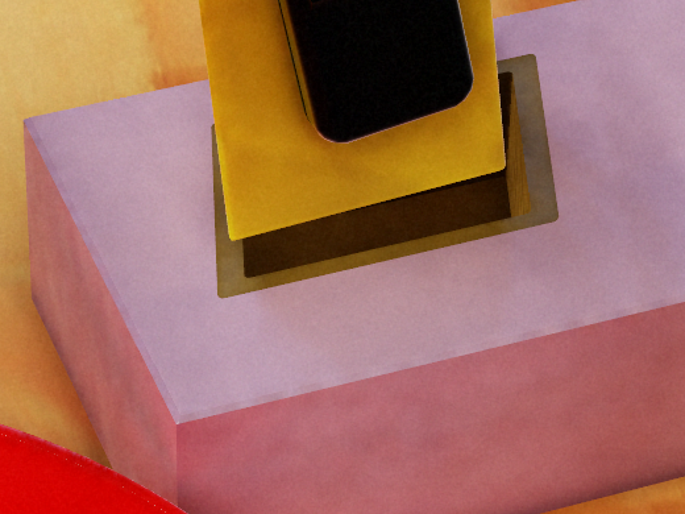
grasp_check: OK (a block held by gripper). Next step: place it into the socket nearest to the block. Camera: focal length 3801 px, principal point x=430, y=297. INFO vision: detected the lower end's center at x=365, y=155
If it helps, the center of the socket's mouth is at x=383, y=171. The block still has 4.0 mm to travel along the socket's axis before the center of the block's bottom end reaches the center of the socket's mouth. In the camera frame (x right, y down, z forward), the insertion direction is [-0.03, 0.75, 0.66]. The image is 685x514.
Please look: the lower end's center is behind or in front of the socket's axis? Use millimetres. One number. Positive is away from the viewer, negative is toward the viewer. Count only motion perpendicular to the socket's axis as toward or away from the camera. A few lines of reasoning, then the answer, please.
Lower end at x=365, y=155, socket at x=383, y=171
Gap along the axis ≈ 4.0 mm
Pushed straight in, it lands at x=365, y=179
Its miss has a component of 8.8 px toward the viewer
Scale that way ≈ 4.72 px/mm
Offset = 8.8 / 4.72 = 1.9 mm
Final answer: -1.9
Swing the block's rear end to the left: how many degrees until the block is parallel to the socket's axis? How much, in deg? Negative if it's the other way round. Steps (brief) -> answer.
Lower end at x=365, y=155
10 mm back along its center line: x=358, y=89
If it were straight, that would be at x=367, y=96
The difference has a component of 9.2 px to the left
At about 7.6 px/mm, that's 9.2 / 7.6 = 1.2 mm
Its rear end leans asin(1.2 / 10) = 7° that way, so its lower end points to the right
Final answer: -7
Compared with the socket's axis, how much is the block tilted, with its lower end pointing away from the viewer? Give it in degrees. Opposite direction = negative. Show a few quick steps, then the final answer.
Lower end at x=365, y=155
10 mm back along its center line: x=358, y=89
If it were straight, that would be at x=367, y=96
The difference has a component of 8.8 px away from the viewer
At about 4.68 px/mm, that's 8.8 / 4.68 = 1.9 mm
Its rear end leans asin(1.9 / 10) = 11° that way, so its lower end points toward the viewer
Final answer: -11
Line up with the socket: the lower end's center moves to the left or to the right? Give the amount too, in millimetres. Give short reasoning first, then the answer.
Lower end at x=365, y=155, socket at x=383, y=171
Gap along the axis ≈ 4.0 mm
Pushed straight in, it lands at x=365, y=179
Its miss has a component of 17.6 px to the left
Scale that way ≈ 7.46 px/mm
Offset = 17.6 / 7.46 = 2.4 mm
Final answer: 2.4 mm right
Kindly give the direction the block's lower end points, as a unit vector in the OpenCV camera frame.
[0.09, 0.86, 0.50]
